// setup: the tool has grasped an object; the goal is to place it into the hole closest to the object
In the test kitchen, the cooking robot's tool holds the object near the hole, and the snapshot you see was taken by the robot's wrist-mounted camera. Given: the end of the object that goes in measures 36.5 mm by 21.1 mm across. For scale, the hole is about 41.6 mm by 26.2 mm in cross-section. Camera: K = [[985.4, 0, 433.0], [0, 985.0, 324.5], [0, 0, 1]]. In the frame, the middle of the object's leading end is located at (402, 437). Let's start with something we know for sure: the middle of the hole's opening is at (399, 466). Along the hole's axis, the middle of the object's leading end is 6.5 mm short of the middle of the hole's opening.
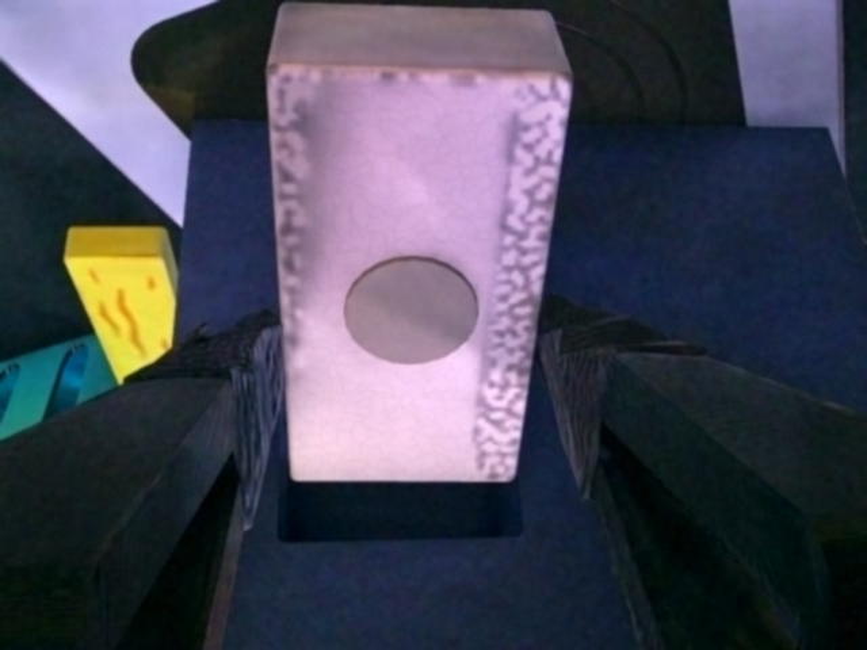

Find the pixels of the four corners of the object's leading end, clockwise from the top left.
(298, 394), (503, 396), (515, 484), (289, 484)

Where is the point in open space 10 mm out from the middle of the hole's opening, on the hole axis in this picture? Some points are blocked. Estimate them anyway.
(402, 444)

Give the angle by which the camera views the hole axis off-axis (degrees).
22

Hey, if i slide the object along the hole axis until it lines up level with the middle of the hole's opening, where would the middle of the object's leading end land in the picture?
(400, 452)

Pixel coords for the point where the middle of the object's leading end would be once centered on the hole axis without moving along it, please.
(401, 452)

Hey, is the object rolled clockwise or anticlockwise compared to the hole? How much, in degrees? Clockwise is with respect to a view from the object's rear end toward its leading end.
2° clockwise

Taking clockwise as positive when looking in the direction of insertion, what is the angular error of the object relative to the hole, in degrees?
2°

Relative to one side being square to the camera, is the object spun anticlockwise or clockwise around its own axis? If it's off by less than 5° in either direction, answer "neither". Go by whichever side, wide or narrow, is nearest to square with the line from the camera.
neither

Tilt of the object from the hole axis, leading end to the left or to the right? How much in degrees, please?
3° right

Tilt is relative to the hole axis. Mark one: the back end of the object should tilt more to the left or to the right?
right

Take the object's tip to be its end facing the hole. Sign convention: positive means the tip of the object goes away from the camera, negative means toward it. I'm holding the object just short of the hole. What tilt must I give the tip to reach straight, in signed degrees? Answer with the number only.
21

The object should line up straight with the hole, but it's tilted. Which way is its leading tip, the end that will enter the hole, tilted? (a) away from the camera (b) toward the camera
b

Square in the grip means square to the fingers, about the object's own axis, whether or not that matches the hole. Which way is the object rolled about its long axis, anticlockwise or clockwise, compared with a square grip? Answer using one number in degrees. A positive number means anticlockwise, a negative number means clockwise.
-1

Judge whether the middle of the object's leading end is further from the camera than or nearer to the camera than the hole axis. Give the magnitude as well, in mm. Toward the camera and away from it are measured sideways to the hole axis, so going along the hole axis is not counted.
2.6 mm further
